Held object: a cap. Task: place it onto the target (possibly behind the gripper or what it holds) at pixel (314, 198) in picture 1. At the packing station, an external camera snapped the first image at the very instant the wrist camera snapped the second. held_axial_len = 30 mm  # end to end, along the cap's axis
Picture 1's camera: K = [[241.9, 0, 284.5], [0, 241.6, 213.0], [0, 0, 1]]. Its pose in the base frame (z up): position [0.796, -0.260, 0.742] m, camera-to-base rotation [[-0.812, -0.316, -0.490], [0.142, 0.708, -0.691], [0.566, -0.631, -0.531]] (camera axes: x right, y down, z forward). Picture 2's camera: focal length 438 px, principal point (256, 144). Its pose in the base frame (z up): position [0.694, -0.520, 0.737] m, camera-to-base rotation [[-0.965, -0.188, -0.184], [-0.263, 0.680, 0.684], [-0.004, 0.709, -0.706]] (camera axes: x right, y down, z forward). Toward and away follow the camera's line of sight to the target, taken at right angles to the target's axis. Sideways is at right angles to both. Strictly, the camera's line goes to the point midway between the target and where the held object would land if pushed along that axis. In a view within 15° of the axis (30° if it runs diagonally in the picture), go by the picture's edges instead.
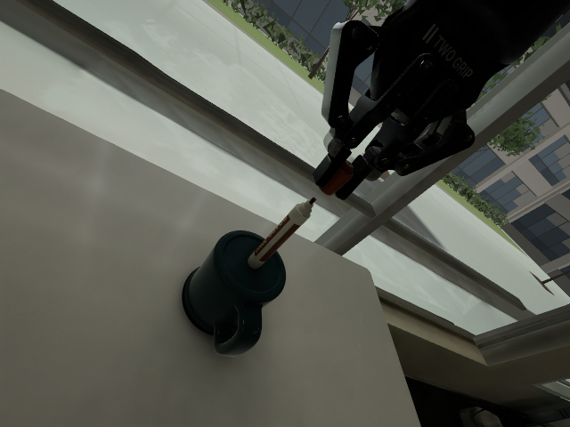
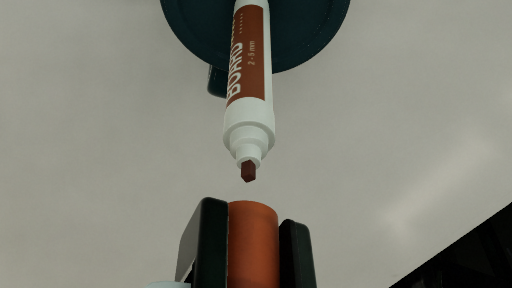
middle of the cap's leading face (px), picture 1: (324, 187)
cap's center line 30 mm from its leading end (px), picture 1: (349, 164)
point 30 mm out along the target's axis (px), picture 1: (336, 175)
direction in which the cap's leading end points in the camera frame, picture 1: [-0.56, 0.57, 0.60]
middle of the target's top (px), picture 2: (248, 178)
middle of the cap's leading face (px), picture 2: (246, 216)
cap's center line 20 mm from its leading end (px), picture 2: (241, 284)
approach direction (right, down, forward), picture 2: [0.00, -0.71, 0.71]
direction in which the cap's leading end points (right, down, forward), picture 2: [0.05, -0.76, 0.64]
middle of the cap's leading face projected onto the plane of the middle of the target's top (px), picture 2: (247, 178)
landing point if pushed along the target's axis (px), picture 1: (314, 198)
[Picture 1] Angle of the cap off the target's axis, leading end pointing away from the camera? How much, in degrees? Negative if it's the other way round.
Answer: 5
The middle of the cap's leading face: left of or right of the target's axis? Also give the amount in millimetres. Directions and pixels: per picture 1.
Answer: 0 mm
